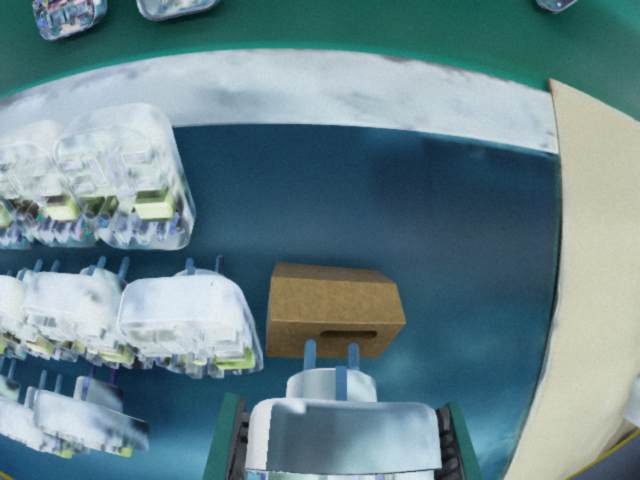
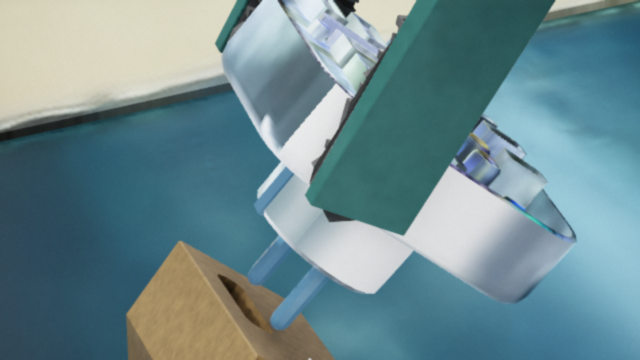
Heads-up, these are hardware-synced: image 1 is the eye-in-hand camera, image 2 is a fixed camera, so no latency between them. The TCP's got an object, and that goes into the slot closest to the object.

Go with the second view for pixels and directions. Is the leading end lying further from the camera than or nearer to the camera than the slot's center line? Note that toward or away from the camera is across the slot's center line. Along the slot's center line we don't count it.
Nearer
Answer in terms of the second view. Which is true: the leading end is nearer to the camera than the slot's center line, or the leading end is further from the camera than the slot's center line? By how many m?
Nearer, 0.0074 m
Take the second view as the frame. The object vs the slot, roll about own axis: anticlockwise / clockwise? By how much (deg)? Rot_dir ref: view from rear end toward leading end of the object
Anticlockwise, 2.0°
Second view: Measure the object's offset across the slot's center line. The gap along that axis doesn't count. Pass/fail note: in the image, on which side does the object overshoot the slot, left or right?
Right
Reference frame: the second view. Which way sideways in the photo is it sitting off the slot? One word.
right
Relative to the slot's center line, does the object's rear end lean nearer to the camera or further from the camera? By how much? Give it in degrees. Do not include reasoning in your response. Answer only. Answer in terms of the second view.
Nearer, 4.1°
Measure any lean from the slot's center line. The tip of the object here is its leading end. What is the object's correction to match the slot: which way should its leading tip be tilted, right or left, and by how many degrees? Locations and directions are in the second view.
Right, 4.5 degrees
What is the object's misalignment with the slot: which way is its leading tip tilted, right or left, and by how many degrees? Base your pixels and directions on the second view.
Left, 4.5 degrees
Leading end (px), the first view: (332, 341)
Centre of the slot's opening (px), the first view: (348, 335)
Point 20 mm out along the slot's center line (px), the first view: (354, 375)
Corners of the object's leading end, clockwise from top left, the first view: (307, 337), (358, 341), (356, 345), (306, 341)
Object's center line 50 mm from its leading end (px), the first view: (330, 456)
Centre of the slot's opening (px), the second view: (244, 303)
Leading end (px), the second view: (262, 304)
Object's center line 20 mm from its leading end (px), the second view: (317, 240)
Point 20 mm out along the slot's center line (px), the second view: (294, 235)
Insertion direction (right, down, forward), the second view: [-0.58, 0.80, 0.15]
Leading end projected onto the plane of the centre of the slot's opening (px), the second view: (253, 317)
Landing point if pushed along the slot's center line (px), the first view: (331, 334)
